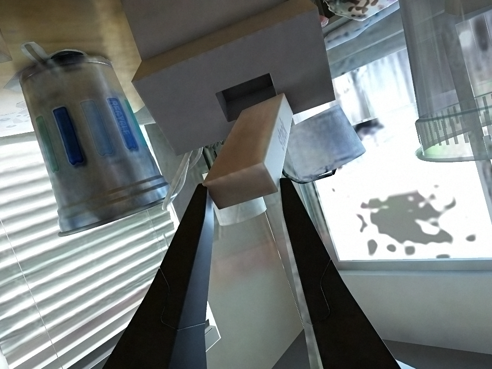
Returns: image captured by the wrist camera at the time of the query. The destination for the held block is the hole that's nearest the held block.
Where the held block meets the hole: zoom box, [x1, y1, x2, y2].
[160, 40, 370, 250]
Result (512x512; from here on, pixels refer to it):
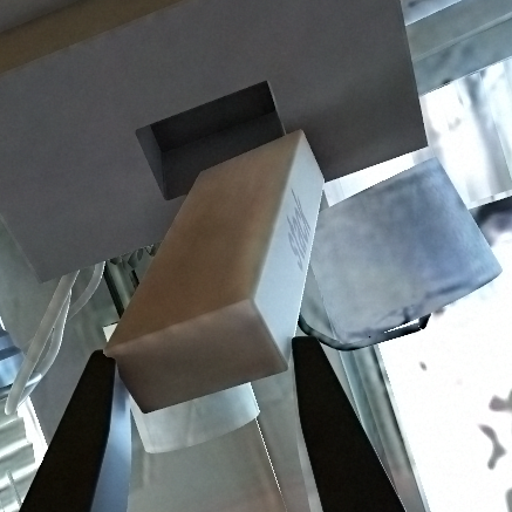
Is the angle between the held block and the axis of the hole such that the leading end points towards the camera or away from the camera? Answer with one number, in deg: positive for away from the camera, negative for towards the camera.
9
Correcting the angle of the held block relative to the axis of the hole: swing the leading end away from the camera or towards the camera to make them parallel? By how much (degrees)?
9° towards
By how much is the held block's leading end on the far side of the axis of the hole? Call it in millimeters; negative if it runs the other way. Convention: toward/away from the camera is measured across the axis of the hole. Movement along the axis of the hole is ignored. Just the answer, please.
8.7
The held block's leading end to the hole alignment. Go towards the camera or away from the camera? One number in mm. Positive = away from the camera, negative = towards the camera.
-8.7
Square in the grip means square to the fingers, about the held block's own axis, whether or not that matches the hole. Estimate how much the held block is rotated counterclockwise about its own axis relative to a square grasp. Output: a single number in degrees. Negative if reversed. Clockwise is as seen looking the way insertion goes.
22
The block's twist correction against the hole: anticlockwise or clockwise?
The twist correction is clockwise.
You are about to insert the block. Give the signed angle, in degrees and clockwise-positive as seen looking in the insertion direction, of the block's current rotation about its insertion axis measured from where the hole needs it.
-8°
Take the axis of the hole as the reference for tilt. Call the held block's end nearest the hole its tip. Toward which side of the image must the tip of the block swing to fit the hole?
Left
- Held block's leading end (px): (261, 176)
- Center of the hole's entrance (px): (214, 143)
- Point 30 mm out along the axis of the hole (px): (227, 207)
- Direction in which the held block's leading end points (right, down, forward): [0.19, -0.55, 0.82]
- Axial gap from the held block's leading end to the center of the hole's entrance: 4.4 mm
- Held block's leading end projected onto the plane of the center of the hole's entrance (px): (259, 167)
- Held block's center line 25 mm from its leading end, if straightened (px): (277, 231)
